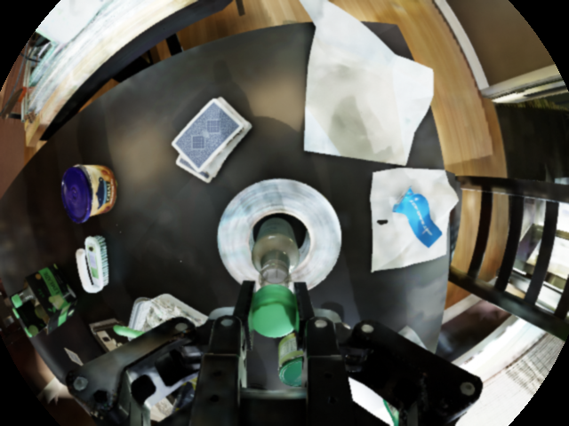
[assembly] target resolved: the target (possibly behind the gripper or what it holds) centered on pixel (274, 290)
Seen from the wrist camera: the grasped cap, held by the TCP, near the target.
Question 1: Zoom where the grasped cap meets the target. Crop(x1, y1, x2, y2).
crop(210, 240, 320, 350)
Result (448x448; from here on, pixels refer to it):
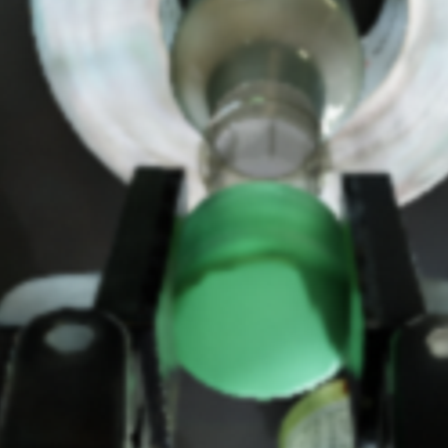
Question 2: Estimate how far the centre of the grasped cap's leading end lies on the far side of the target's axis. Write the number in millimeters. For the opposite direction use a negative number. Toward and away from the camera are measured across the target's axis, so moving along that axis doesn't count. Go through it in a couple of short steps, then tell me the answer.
Leading end at (262, 254), target at (263, 205)
Gap along the axis ≈ 24.5 mm
Pushed straight on, it lands at (264, 177)
Its miss has a component of 29.0 px nearer to the camera
Scale that way ≈ 5.02 px/mm
Offset = 29.0 / 5.02 = 5.8 mm
Answer: -5.8
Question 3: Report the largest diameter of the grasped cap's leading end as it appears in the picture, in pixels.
174
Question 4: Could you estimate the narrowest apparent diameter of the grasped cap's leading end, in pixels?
140
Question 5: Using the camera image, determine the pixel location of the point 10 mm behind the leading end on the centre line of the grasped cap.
(262, 294)
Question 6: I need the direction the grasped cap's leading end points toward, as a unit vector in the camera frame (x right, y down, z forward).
[-0.04, -0.17, 0.98]
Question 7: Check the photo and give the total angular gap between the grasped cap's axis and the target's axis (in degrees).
1
